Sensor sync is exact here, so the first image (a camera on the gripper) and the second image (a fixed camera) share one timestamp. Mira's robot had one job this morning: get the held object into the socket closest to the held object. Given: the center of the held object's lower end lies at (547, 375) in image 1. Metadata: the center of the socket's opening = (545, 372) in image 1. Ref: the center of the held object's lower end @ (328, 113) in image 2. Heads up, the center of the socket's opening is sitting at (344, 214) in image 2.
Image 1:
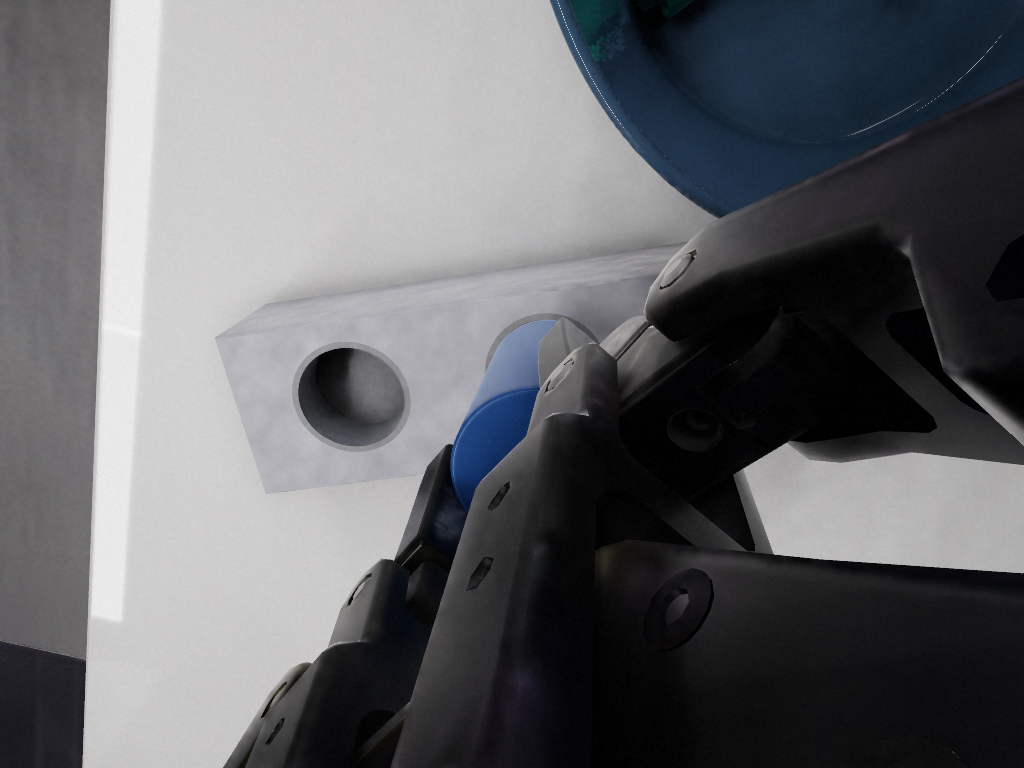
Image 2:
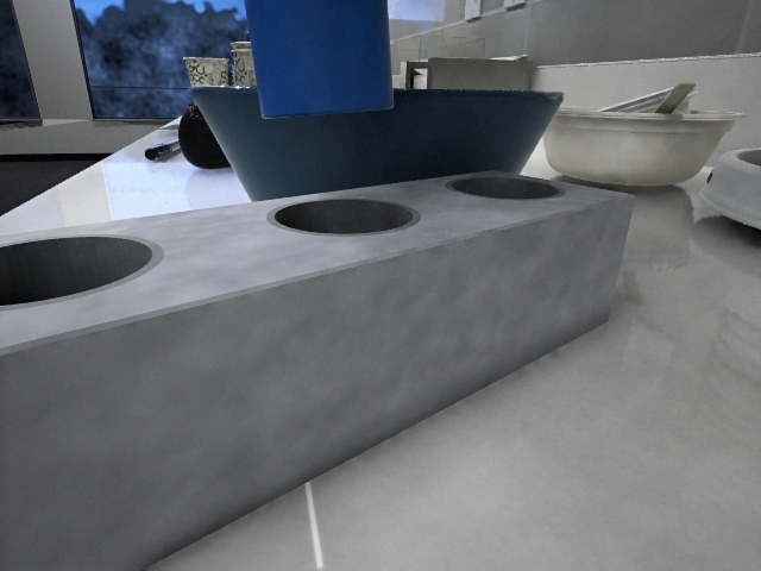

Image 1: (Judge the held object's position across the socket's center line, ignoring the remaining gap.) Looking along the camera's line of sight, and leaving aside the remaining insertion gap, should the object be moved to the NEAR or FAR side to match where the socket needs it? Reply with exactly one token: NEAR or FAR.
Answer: FAR
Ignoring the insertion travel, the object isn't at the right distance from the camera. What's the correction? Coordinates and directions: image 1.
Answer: Move it farther from the camera.
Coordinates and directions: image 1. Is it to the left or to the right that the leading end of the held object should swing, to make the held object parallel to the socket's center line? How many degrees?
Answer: 3.2° left
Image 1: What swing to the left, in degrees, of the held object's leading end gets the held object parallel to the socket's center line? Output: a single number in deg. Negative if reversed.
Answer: 3.2
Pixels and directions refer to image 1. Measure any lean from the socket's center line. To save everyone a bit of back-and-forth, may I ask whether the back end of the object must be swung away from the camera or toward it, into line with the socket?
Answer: Away
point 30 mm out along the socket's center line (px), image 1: (548, 413)
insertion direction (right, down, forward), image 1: [0.02, -0.36, 0.93]
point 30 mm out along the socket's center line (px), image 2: (342, 73)
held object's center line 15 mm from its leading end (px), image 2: (320, 39)
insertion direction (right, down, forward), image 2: [-0.02, 0.92, 0.38]
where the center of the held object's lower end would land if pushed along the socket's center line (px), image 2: (330, 208)
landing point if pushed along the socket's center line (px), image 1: (545, 349)
